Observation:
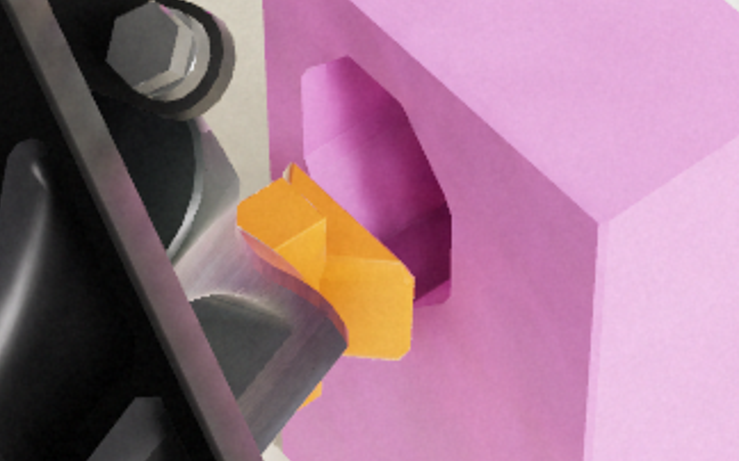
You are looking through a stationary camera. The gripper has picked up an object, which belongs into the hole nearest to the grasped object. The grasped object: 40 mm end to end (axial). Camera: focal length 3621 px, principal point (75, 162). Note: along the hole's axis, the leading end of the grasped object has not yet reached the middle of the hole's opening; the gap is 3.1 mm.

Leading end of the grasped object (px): (353, 256)
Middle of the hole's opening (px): (375, 186)
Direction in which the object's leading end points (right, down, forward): [0.80, -0.47, 0.37]
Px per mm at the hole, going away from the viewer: 4.0
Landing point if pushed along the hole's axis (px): (377, 240)
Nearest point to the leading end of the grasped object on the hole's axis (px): (351, 202)

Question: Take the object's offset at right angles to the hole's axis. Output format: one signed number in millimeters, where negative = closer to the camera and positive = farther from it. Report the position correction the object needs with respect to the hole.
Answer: -7.1

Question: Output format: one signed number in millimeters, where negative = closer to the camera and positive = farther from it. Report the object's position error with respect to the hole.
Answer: 7.1

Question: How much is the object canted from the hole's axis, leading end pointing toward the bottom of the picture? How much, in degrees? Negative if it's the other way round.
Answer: 1

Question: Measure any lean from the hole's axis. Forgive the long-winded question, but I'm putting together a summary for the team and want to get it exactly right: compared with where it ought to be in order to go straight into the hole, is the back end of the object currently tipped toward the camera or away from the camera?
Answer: Toward
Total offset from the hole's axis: 8.5 mm
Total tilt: 3°
